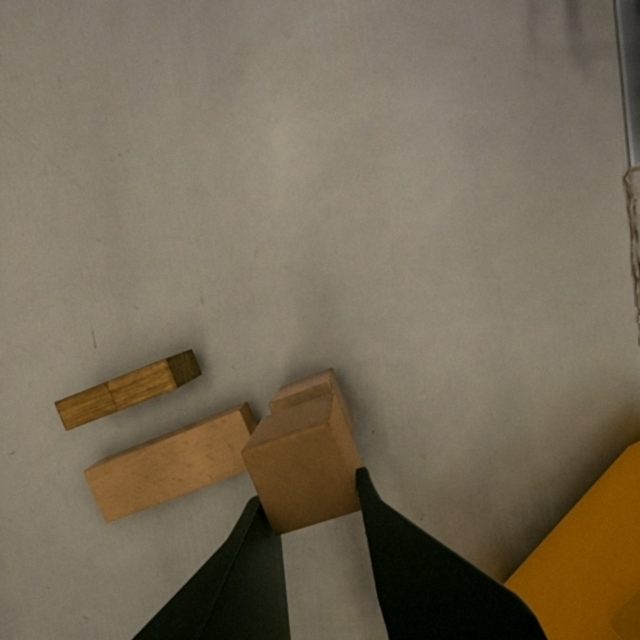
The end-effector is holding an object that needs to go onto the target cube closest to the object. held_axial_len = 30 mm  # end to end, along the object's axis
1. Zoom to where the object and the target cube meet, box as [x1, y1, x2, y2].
[220, 310, 400, 490]
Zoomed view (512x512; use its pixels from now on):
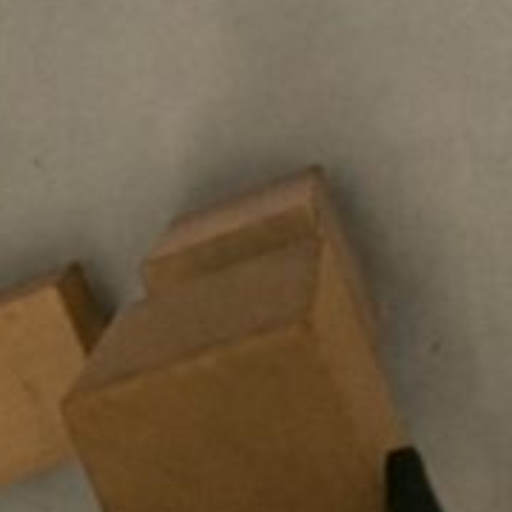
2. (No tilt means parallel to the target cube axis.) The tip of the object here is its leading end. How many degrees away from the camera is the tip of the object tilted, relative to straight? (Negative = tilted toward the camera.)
-2°
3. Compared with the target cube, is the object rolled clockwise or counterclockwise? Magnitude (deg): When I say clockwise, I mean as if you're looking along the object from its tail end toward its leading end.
1° clockwise
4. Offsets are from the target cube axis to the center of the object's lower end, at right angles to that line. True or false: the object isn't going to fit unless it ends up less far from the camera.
False
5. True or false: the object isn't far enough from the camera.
True
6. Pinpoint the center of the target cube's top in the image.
(257, 321)
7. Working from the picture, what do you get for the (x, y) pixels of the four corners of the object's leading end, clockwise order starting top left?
(120, 303), (325, 232), (405, 436), (200, 501)
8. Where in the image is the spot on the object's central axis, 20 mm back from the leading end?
(243, 441)
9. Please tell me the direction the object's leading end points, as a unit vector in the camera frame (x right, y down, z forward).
[0.09, -0.11, 0.99]
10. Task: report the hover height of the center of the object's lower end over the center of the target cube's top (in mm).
23.2
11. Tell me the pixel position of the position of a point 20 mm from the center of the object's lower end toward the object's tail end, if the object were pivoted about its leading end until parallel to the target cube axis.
(244, 435)
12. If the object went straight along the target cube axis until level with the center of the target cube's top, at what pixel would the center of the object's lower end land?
(277, 312)
